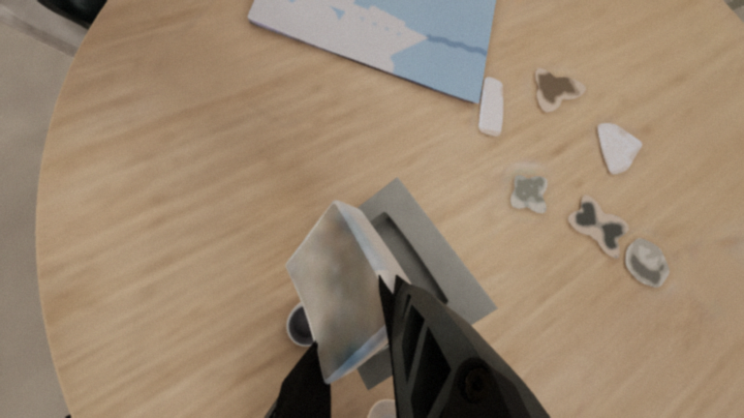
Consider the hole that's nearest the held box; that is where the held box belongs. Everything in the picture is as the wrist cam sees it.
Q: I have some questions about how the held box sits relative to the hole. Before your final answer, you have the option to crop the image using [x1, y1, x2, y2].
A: [240, 158, 500, 418]
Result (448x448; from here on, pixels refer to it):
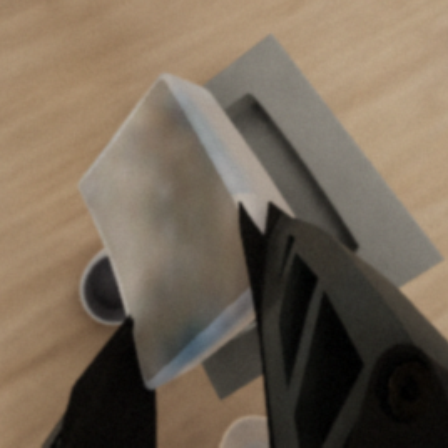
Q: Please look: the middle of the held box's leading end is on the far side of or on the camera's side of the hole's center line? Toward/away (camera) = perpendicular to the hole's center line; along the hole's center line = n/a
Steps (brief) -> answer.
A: Leading end at (202, 217), hole at (241, 209)
Gap along the axis ≈ 23.5 mm
Pushed straight in, it lands at (228, 212)
Its miss has a component of 13.9 px away from the camera
Scale that way ≈ 2.78 px/mm
Offset = 13.9 / 2.78 = 5.0 mm
So: Far side
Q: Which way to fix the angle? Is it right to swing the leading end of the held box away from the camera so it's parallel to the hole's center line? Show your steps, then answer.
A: If it were straight, the held box would be seen about 22° from end-on
It's seen about 37° from end-on
Its tail end leans 37 - 22 = 15° away from the camera, so its leading end points towards the camera
So: Yes
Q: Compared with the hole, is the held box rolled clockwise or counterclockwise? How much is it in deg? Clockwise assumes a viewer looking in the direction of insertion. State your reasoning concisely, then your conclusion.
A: Across its leading end, its midline runs from (159, 137) to (257, 318)
Matched to the hole, that would run from (163, 134) to (252, 322)
So it's rolled about 3° counterclockwise
So: 3° counterclockwise
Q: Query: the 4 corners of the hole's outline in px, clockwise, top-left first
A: (138, 173), (251, 88), (367, 252), (230, 342)
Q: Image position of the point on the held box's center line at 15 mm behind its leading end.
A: (168, 218)
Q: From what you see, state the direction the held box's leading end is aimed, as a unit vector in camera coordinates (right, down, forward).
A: [0.57, 0.21, 0.80]
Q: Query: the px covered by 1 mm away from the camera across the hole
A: 2.8
